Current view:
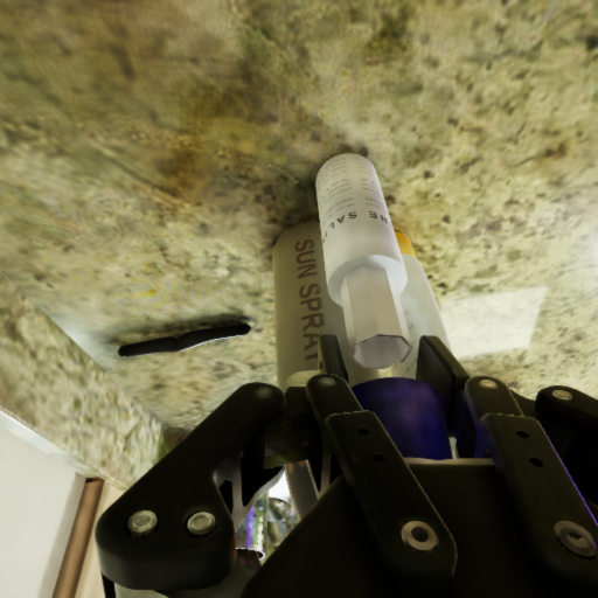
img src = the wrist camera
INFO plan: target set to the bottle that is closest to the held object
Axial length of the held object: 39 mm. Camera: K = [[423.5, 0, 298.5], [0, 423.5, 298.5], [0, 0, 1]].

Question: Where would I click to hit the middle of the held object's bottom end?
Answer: (388, 402)

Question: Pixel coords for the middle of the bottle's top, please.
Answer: (381, 352)

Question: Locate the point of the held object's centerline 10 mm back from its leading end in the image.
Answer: (391, 429)

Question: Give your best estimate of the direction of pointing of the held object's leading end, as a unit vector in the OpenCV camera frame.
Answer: [0.01, -0.75, 0.66]

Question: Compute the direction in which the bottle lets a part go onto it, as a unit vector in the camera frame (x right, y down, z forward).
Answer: [-0.04, -0.74, 0.67]

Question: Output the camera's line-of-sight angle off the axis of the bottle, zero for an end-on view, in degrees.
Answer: 56 degrees

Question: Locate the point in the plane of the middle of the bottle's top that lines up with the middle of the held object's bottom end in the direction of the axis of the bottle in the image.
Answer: (378, 353)

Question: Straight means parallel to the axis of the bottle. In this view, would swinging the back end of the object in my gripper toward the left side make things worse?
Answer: Yes

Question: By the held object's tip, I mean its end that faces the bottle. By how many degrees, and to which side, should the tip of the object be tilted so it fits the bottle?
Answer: 3° to the left

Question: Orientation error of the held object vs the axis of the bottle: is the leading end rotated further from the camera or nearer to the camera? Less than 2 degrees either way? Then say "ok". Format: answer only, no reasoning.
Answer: ok

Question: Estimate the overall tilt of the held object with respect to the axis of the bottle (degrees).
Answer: 3 degrees
